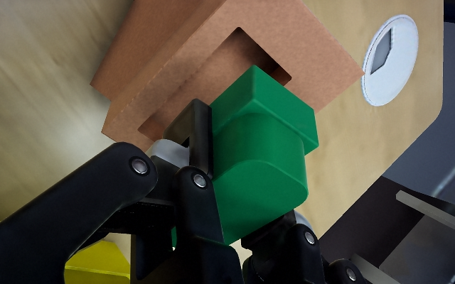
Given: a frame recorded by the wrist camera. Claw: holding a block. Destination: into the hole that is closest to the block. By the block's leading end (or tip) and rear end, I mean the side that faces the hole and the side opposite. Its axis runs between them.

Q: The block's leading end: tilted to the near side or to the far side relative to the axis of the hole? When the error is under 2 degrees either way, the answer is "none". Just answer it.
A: Near side
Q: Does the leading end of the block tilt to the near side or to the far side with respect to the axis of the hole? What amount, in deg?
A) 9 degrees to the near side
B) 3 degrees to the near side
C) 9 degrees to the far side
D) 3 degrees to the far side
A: A
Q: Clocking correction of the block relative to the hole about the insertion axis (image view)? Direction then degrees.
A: CW 5 deg
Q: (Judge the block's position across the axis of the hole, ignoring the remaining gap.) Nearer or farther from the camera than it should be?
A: farther
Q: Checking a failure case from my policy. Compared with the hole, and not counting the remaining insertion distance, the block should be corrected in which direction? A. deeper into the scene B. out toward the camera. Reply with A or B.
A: B
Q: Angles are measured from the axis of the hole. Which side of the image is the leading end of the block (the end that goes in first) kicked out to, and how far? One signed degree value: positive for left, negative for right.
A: -9°
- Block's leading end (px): (229, 133)
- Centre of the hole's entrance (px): (212, 104)
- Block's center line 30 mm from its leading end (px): (225, 193)
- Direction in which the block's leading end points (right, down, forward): [0.06, -0.71, 0.70]
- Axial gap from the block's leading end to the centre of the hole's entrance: 0.0194 m
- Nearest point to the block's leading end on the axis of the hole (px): (215, 128)
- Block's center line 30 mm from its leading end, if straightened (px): (237, 183)
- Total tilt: 13 degrees
